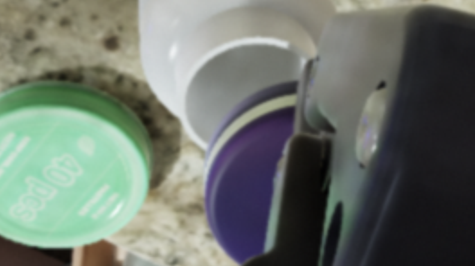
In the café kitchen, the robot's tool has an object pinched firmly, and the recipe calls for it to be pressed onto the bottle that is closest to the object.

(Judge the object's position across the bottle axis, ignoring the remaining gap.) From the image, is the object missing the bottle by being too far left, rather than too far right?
No
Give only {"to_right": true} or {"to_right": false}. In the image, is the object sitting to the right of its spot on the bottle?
{"to_right": true}
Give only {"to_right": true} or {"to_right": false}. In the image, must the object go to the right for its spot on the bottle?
{"to_right": false}
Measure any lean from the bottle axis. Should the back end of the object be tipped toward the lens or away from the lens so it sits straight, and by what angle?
Away from the lens, 8°
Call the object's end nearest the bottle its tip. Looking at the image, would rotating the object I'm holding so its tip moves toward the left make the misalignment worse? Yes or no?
No
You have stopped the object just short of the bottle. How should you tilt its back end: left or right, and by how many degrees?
Right, 2°
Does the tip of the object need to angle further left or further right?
Further left
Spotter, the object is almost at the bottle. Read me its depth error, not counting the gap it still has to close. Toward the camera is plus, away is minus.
-2.8 mm
